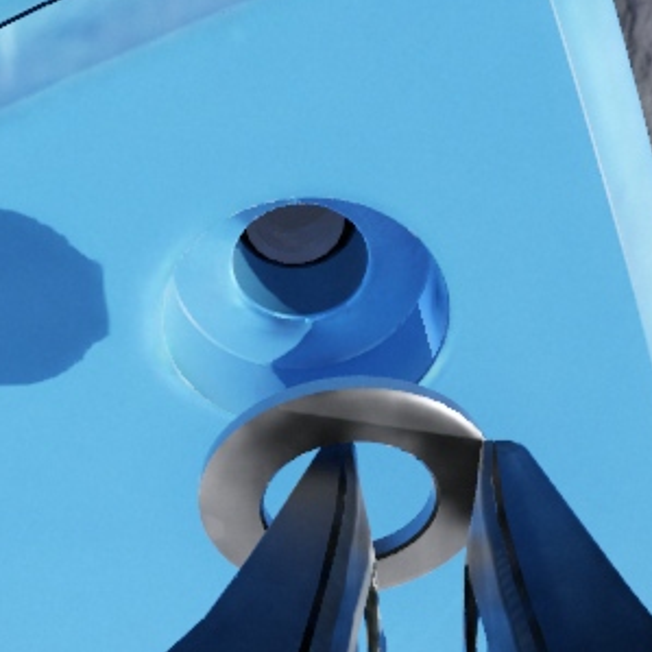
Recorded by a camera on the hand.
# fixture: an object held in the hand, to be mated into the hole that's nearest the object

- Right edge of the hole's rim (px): [449, 308]
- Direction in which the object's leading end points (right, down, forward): [-0.13, -0.48, 0.87]
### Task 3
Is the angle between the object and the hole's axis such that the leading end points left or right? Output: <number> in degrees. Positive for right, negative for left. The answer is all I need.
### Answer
0
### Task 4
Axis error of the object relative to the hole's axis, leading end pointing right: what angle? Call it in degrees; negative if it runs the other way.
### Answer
0
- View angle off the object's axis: 46°
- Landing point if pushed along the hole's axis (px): [319, 266]
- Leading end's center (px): [347, 487]
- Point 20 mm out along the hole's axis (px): [315, 420]
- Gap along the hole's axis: 0.0409 m
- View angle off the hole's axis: 37°
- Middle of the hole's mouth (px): [306, 324]
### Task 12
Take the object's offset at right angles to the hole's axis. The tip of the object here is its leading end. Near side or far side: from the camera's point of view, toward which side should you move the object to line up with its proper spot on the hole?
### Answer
Far side
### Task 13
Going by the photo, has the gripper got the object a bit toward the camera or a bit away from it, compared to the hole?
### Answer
A bit toward the camera, 9.3 mm.
